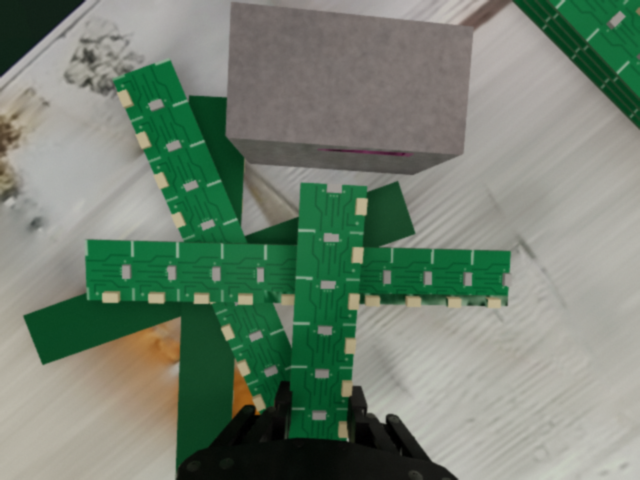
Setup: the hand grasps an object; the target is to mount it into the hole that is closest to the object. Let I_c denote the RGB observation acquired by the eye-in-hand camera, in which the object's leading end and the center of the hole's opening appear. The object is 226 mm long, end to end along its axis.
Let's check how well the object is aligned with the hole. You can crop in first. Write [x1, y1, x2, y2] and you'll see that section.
[150, 100, 460, 410]
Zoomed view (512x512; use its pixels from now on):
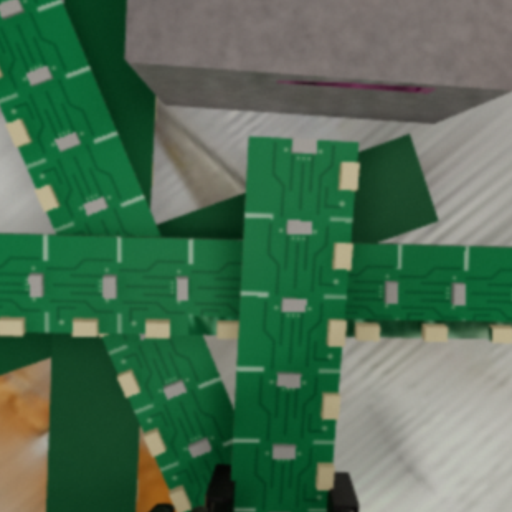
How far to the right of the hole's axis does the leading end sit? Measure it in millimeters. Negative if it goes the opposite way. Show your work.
Leading end at (304, 138), hole at (355, 85)
Gap along the axis ≈ 11.5 mm
Pushed straight in, it lands at (306, 96)
Its miss has a component of 48.0 px left
Scale that way ≈ 3.87 px/mm
Offset = 48.0 / 3.87 = 12.4 mm
Answer: -12.4
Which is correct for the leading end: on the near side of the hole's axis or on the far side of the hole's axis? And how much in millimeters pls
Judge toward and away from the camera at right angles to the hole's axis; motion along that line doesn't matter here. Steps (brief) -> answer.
Leading end at (304, 138), hole at (355, 85)
Gap along the axis ≈ 11.5 mm
Pushed straight in, it lands at (306, 96)
Its miss has a component of 12.6 px to the far side
Scale that way ≈ 0.86 px/mm
Offset = 12.6 / 0.86 = 14.7 mm
Answer: 14.7 mm to the far side
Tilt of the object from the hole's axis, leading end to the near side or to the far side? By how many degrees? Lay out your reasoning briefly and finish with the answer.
If it were straight, the object would be seen about 83° from end-on
It's seen about 87° from end-on
Its rear end leans 87 - 83 = 4° to the far side, so its leading end points to the near side
Answer: 4 deg to the near side
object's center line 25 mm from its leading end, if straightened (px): (298, 228)
